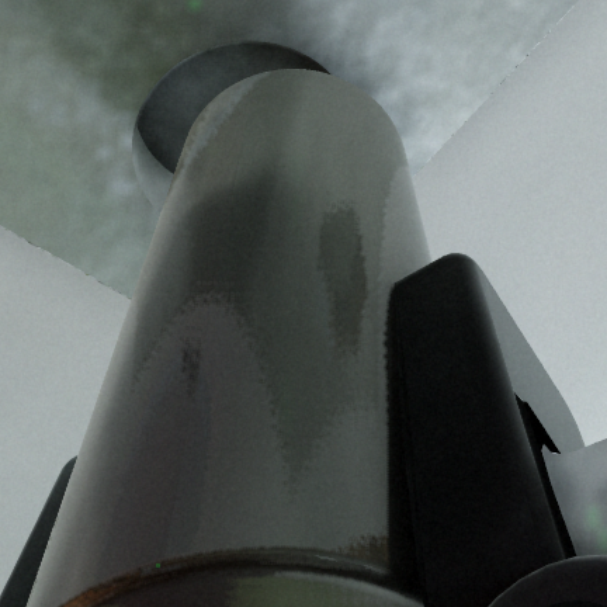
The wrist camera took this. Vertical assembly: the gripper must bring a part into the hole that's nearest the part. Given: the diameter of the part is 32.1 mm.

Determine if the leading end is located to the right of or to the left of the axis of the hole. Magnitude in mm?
Right, 5.6 mm

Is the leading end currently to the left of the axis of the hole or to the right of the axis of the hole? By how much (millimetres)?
Right, 5.6 mm

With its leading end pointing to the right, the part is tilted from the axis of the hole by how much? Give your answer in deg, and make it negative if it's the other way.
+9

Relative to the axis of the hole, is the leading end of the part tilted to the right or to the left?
Right

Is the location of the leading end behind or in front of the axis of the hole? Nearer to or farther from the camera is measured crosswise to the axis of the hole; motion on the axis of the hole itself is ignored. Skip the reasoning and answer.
Behind

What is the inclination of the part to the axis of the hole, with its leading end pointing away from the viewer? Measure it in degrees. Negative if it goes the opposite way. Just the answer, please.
+5

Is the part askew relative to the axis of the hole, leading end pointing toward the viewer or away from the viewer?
Away
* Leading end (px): (294, 174)
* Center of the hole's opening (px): (246, 148)
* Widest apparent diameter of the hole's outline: 226 px
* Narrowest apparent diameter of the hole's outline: 201 px
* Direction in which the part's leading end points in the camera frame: [0.01, -0.40, 0.91]
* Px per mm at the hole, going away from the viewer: 6.0
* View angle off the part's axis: 25°
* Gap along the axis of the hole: 7.5 mm
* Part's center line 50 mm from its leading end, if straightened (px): (375, 423)
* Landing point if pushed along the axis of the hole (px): (286, 151)
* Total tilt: 10°
